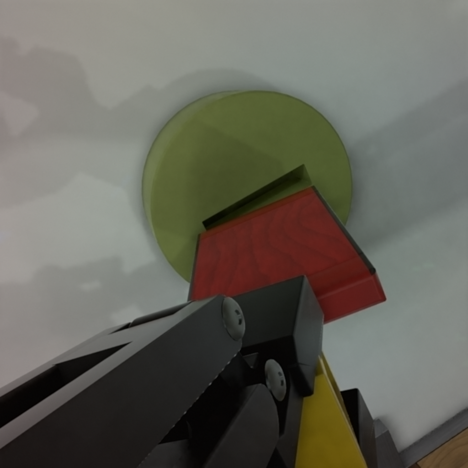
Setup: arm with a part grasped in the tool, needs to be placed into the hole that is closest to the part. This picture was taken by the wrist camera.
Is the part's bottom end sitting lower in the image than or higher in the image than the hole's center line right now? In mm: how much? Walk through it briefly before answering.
Leading end at [259, 219], hole at [258, 202]
Gap along the axis ≈ 12.1 mm
Pushed straight in, it lands at [247, 211]
Its miss has a component of 7.8 px toward the bottom of the picture
Scale that way ≈ 2.71 px/mm
Offset = 7.8 / 2.71 = 2.9 mm
Answer: 2.9 mm lower
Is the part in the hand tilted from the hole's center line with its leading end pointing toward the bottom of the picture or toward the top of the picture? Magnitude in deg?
3° up
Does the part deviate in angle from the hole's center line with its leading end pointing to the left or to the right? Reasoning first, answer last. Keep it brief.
Leading end at [259, 219]
50 mm back along its center line: [273, 286]
If it were straight, that would be at [332, 273]
The difference has a component of 54.9 px to the left
At about 3.9 px/mm, that's 54.9 / 3.9 = 14.1 mm
Its rear end leans asin(14.1 / 50) = 16° that way, so its leading end points to the right
Answer: right
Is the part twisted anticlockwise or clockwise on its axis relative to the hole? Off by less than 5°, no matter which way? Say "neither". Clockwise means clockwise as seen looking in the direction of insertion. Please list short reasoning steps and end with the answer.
Across its leading end, its midline runs from [202, 243] to [318, 194]
Matched to the hole, that would run from [203, 245] to [317, 193]
So it's rolled about 2° clockwise
Answer: neither
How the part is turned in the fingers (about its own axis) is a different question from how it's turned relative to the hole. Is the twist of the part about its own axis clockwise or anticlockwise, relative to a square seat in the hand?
clockwise
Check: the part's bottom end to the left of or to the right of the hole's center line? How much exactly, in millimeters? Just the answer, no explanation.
4.1 mm left
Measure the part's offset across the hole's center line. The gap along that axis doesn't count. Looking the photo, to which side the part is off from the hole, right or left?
Left
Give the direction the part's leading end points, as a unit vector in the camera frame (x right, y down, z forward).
[-0.02, -0.34, 0.94]
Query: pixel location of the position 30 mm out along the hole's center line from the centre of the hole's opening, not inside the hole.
[292, 224]
